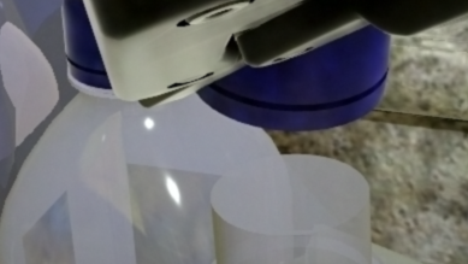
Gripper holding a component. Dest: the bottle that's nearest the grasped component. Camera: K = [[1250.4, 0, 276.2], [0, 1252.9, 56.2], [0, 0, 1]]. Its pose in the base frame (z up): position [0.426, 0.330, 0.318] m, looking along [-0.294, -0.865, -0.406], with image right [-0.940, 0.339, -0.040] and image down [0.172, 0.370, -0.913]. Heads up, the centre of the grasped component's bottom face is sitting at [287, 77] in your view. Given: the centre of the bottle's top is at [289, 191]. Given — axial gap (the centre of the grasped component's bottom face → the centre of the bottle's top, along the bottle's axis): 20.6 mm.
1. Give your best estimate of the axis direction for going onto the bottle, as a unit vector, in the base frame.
[0.00, 0.00, -1.00]
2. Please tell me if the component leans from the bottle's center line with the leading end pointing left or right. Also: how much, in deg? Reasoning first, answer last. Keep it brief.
Leading end at [287, 77]
10 mm back along its center line: [292, 21]
If it were straight, that would be at [285, 18]
The difference has a component of 6.5 px right
At about 6.54 px/mm, that's 6.5 / 6.54 = 1.0 mm
Its tail end leans asin(1.0 / 10) = 6° that way, so its leading end points left
=> left, 6 deg
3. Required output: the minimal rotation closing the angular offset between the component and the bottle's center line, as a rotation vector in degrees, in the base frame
[8, 3, 0]
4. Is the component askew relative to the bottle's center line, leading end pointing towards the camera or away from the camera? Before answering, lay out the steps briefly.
Leading end at [287, 77]
10 mm back along its center line: [292, 21]
If it were straight, that would be at [285, 18]
The difference has a component of 2.8 px towards the camera
At about 2.48 px/mm, that's 2.8 / 2.48 = 1.1 mm
Its tail end leans asin(1.1 / 10) = 6° that way, so its leading end points away from the camera
=> away
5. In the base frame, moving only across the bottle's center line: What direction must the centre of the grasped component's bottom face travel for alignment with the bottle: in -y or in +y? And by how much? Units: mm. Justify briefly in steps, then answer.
Move right ≈ -0.4 mm, along [-0.94, 0.33, 0.00]
Move away from the camera ≈ 0.0 mm, along [-0.33, -0.94, 0.00]
y: -0.4 × 0.33 + 0.0 × -0.94 = -0.1 mm
=> -y, 0.1 mm
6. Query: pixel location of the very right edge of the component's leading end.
[386, 81]
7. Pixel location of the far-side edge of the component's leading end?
[286, 29]
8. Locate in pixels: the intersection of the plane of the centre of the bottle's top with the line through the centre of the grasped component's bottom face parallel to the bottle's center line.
[292, 191]
